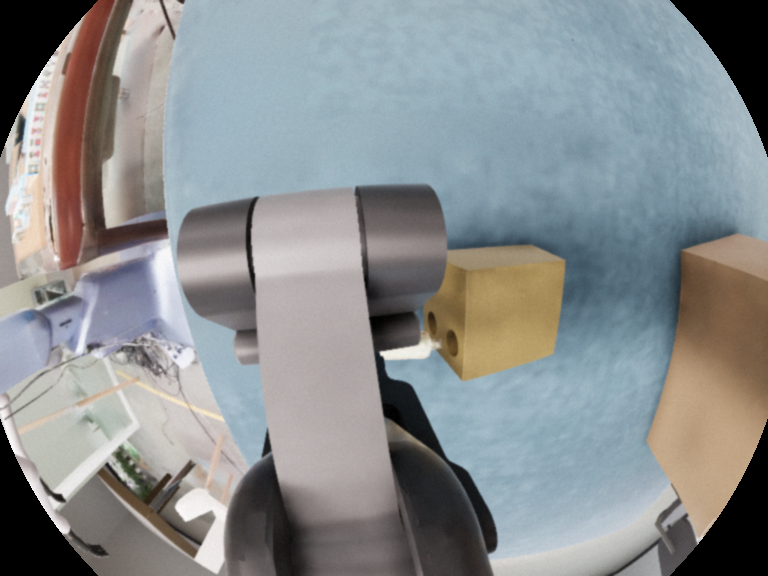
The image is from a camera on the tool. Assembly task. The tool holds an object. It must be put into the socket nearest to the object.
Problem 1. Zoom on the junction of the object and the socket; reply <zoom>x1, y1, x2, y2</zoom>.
<zoom>380, 290, 480, 390</zoom>
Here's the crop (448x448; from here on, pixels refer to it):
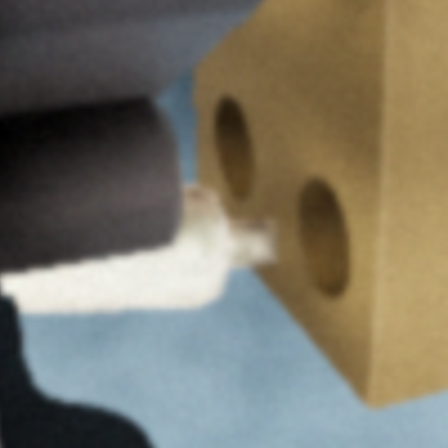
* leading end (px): (273, 241)
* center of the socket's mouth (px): (323, 238)
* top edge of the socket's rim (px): (311, 176)
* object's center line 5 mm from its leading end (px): (225, 244)
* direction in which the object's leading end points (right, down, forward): [1.00, -0.04, -0.07]
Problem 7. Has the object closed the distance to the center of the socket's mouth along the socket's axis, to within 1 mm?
no
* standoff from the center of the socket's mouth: 7 mm
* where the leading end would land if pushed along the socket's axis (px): (331, 230)
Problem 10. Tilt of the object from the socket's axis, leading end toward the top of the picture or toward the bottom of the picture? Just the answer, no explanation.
down
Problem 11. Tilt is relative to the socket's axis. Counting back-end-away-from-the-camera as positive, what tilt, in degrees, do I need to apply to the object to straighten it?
-13 degrees
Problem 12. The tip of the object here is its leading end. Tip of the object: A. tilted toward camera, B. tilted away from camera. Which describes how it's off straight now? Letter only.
A
